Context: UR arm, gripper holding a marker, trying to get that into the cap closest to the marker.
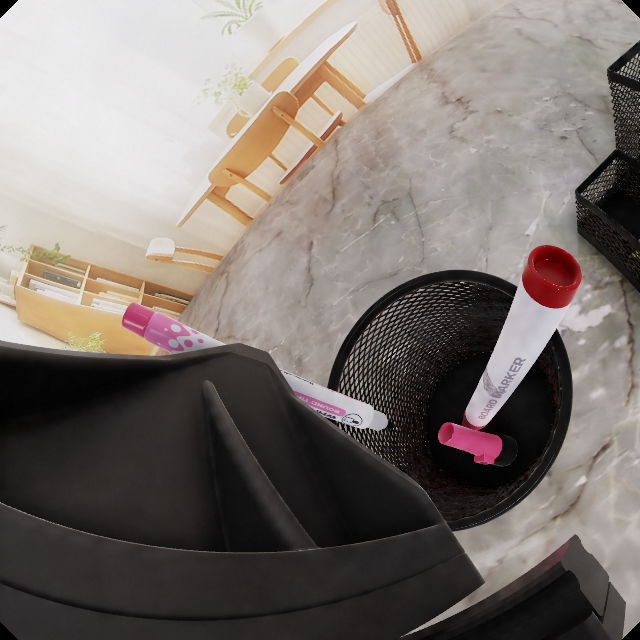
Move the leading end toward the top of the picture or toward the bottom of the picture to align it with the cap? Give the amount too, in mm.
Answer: up, 5 mm
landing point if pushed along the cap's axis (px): (442, 442)
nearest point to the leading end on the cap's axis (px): (397, 416)
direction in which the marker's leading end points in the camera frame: [0.85, 0.43, 0.32]
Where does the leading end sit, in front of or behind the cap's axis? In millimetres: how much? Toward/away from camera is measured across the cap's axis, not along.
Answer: 0 mm
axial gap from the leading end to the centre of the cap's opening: 28 mm
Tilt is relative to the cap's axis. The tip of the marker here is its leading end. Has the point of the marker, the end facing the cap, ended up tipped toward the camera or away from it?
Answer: Away from it
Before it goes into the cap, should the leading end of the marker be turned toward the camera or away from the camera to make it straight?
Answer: toward
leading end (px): (394, 426)
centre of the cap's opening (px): (445, 432)
